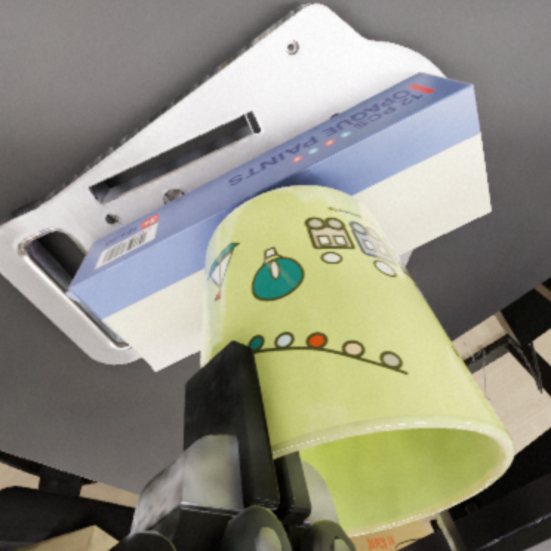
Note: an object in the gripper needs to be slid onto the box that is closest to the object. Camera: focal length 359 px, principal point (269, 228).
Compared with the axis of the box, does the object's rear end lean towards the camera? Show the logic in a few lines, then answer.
Leading end at (294, 259)
50 mm back along its center line: (317, 350)
If it were straight, that would be at (324, 337)
The difference has a component of 10.9 px away from the camera
At about 1.86 px/mm, that's 10.9 / 1.86 = 5.9 mm
Its rear end leans asin(5.9 / 50) = 7° that way, so its leading end points towards the camera
So: No

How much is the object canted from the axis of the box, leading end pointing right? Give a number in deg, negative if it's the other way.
5
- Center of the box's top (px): (289, 249)
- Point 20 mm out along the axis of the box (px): (298, 273)
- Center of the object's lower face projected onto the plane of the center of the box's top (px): (290, 249)
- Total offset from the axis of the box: 0.5 mm
